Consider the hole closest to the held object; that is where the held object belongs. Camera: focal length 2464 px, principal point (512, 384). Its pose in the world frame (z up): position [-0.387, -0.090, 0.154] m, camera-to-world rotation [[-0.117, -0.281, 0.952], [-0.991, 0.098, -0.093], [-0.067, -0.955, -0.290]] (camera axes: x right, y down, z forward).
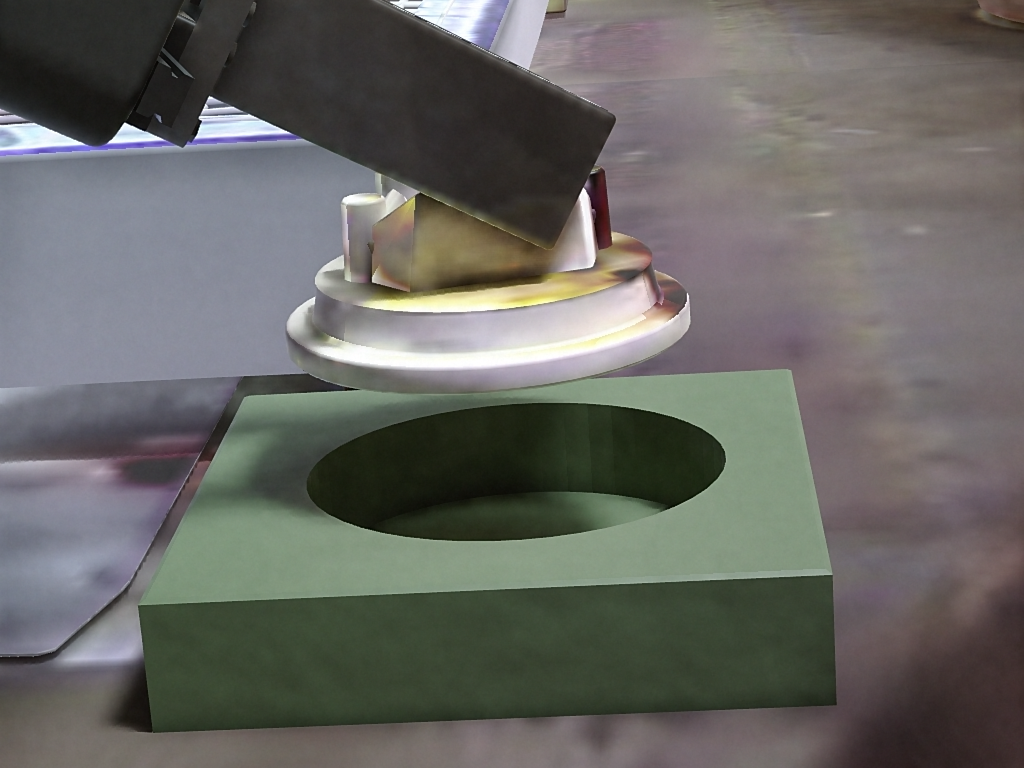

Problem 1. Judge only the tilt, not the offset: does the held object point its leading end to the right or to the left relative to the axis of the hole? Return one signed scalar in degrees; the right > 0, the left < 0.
0.3

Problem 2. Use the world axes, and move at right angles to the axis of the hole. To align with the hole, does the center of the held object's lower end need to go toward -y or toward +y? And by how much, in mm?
-y, 3 mm

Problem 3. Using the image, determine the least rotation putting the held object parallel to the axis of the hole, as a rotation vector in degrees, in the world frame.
[0, 0, 0]

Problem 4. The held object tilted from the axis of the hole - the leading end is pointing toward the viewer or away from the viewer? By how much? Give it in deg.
Away, 0.3°

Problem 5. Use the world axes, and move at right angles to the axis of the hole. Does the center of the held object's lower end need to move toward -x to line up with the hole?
Yes

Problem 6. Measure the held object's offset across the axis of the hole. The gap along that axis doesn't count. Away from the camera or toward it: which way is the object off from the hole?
away

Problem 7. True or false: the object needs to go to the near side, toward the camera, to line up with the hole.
True

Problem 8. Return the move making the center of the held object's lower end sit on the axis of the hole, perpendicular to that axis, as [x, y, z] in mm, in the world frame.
[-3.2, -2.6, 0.0]

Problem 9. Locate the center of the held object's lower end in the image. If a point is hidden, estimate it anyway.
(488, 334)

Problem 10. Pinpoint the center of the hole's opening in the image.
(515, 466)

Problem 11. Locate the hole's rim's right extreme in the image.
(725, 451)

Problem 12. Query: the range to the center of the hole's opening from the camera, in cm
41.6 cm

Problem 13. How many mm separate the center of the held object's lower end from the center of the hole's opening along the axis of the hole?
22 mm

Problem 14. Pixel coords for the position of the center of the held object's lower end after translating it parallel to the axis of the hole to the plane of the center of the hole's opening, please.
(498, 462)
